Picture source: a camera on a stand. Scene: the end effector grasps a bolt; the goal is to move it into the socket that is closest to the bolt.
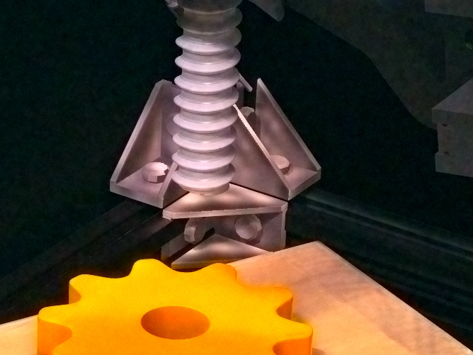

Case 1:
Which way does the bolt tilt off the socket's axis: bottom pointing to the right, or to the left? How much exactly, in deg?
0°
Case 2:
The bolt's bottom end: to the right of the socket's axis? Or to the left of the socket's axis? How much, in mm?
3.7 mm right
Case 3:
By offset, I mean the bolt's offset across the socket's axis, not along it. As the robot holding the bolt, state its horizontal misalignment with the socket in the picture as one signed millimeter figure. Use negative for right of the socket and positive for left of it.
-3.7 mm
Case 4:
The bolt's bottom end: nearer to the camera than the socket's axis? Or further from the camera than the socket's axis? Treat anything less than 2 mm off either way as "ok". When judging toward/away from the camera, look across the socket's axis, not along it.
ok
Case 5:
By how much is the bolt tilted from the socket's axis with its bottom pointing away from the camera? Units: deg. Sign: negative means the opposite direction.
1
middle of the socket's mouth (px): (175, 322)
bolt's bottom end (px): (200, 184)
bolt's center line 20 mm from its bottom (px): (204, 89)
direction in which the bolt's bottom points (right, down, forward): [-0.04, 0.86, 0.51]
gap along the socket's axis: 30.5 mm
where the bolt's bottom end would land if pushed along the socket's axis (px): (194, 324)
